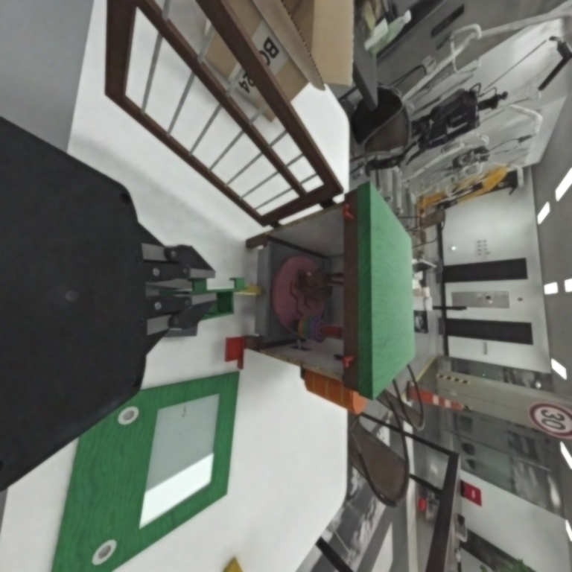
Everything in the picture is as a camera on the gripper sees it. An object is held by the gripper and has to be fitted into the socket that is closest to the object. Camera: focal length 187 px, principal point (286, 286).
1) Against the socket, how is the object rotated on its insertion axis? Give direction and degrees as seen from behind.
Anticlockwise 11°
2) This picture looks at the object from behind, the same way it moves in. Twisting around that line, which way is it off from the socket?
Counterclockwise.
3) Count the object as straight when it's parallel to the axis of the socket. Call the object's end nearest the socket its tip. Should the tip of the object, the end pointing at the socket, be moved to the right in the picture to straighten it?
Yes
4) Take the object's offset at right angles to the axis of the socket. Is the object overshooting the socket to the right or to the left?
right
